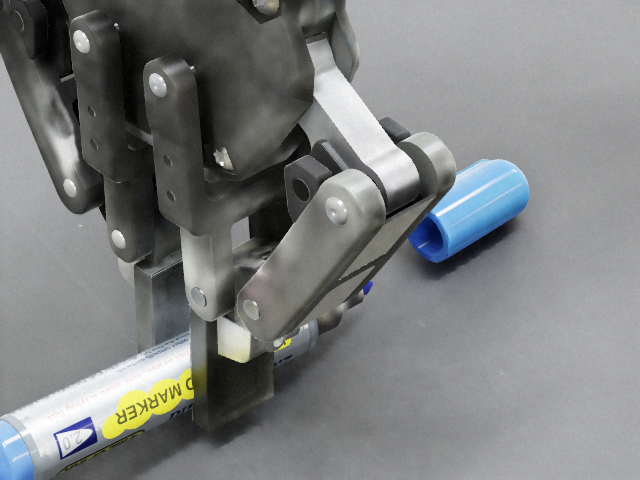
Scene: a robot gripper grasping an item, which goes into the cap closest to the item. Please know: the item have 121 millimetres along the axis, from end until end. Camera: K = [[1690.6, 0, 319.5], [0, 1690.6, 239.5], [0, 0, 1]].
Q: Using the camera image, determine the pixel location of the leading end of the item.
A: [371, 282]
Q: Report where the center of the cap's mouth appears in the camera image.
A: [425, 234]
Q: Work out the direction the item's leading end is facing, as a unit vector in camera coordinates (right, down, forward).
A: [0.74, -0.33, 0.59]
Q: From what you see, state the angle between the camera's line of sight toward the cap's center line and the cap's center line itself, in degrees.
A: 54.0°
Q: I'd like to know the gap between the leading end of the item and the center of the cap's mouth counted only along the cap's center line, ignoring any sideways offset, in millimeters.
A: 25.5 mm
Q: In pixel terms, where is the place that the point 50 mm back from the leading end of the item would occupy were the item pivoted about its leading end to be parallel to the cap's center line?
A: [230, 368]
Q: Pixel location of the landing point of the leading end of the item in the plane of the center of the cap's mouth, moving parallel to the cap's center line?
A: [437, 243]
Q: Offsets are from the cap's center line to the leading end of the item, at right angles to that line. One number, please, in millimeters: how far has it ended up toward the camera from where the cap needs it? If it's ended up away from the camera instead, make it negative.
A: +2.5 mm
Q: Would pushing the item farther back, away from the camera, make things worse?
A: No
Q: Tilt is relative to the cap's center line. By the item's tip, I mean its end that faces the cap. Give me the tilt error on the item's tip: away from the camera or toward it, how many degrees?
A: Away from the camera, 3.7°
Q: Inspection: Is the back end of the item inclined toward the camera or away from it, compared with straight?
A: The back end is inclined 3.7° toward the camera.
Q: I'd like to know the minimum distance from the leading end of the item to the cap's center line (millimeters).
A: 4.5 mm
